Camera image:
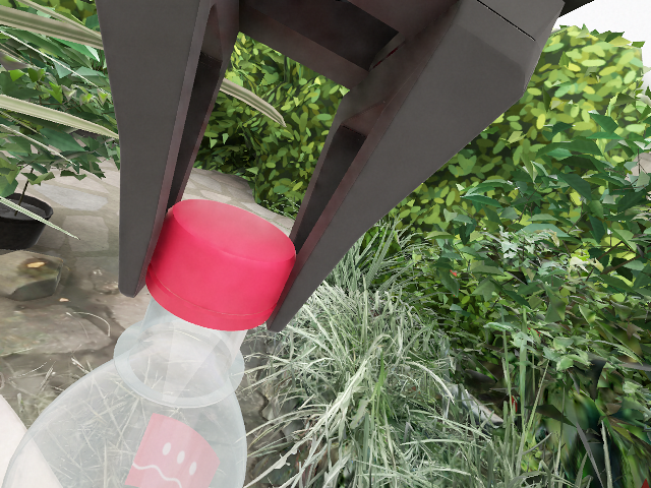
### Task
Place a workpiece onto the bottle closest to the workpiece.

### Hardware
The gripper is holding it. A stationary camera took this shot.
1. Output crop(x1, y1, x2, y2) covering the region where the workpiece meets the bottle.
crop(60, 170, 290, 400)
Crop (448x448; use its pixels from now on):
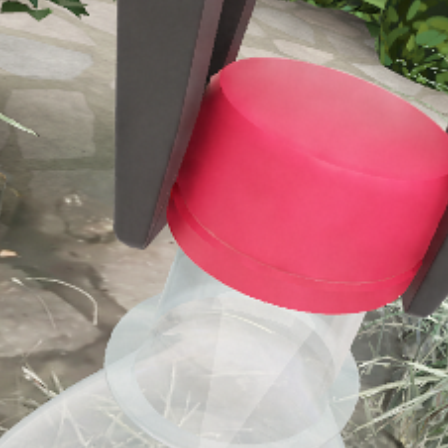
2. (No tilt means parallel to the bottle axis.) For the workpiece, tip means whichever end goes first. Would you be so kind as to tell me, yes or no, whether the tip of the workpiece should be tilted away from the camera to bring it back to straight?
No
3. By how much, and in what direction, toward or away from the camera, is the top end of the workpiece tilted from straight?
2° toward the camera
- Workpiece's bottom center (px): [299, 232]
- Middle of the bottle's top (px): [282, 264]
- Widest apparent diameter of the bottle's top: 201 px
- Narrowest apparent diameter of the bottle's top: 107 px
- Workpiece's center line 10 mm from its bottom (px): [325, 167]
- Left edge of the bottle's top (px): [183, 232]
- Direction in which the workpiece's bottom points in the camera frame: [-0.42, 0.85, 0.31]
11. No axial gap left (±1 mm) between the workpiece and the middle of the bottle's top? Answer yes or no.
No
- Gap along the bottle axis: 4.8 mm
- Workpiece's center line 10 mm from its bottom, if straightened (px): [326, 165]
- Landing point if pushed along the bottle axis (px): [286, 262]
